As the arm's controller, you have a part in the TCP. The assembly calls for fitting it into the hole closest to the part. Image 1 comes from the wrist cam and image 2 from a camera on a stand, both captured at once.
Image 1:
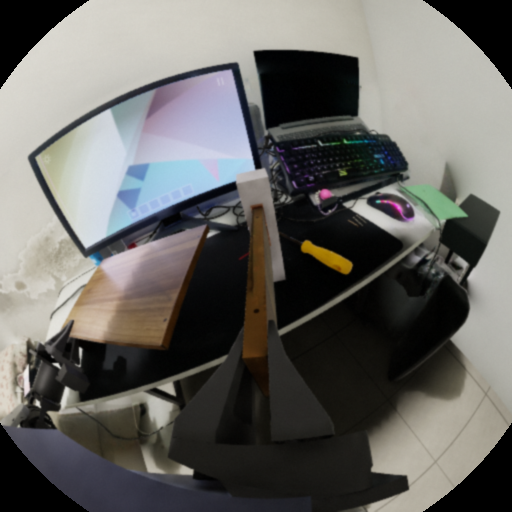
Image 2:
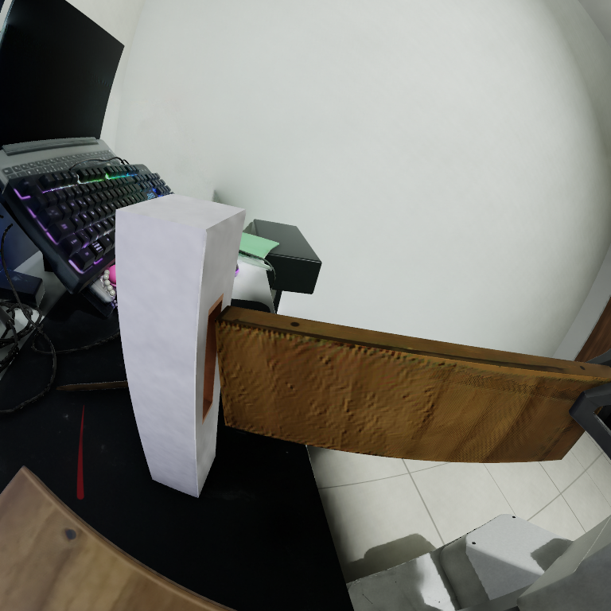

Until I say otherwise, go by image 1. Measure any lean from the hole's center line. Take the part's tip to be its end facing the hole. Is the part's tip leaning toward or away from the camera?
It's leaning away from the camera.
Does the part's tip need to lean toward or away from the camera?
It needs to lean toward the camera.
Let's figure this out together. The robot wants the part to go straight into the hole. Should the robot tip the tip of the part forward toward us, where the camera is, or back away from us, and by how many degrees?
Forward toward us, 9 degrees.
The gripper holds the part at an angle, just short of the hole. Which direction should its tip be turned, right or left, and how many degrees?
Left, 4 degrees
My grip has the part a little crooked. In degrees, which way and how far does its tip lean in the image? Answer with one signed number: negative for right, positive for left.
-4°
